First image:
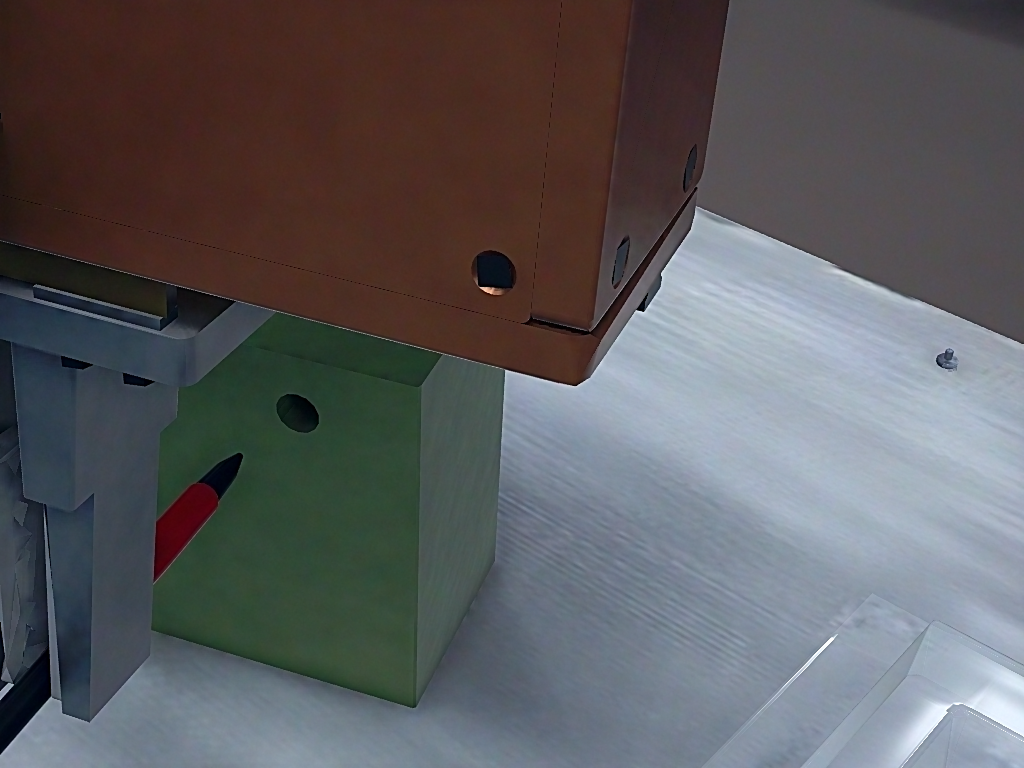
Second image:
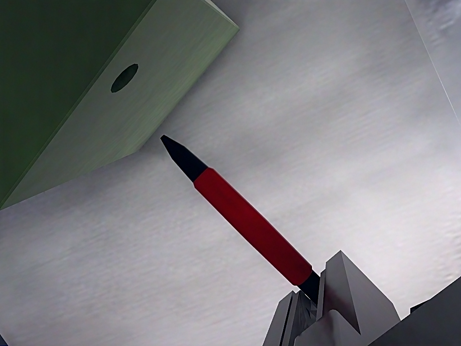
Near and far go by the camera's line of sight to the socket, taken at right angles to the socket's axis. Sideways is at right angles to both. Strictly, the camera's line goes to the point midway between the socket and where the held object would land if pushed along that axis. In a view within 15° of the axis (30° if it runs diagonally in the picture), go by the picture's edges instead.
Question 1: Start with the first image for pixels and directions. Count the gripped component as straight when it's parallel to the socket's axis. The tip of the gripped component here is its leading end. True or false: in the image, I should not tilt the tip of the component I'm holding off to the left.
False

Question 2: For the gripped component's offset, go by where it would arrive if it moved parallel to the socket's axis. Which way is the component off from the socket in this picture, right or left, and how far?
Left, 3.3 mm
